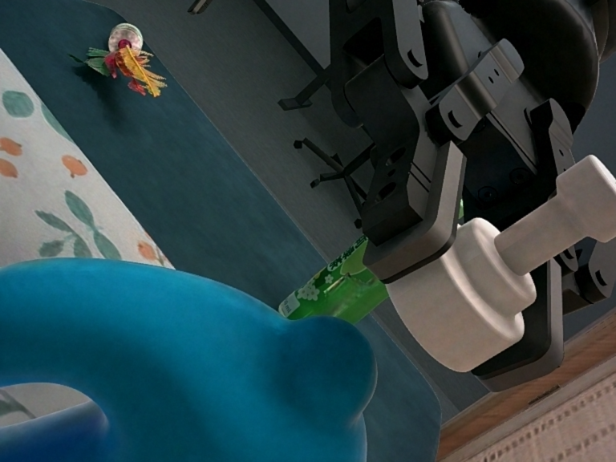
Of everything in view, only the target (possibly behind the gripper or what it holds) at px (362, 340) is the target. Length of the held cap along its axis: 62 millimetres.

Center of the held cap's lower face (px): (427, 309)
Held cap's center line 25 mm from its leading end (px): (509, 255)
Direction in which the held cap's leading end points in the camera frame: [-0.70, 0.56, 0.44]
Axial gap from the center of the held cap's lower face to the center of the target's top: 18.6 mm
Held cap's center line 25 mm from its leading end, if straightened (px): (507, 249)
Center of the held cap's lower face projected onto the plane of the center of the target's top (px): (372, 349)
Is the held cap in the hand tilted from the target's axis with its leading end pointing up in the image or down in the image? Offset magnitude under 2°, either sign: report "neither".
Up
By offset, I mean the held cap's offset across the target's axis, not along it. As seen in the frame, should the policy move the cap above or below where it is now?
Above
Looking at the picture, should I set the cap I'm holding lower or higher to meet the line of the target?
higher
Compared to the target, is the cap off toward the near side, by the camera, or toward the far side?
Toward the far side, 1.7 mm.
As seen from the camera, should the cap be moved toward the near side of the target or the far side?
near
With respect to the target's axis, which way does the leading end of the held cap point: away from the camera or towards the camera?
Away
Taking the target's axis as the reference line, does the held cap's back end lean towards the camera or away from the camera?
Towards
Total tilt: 7°
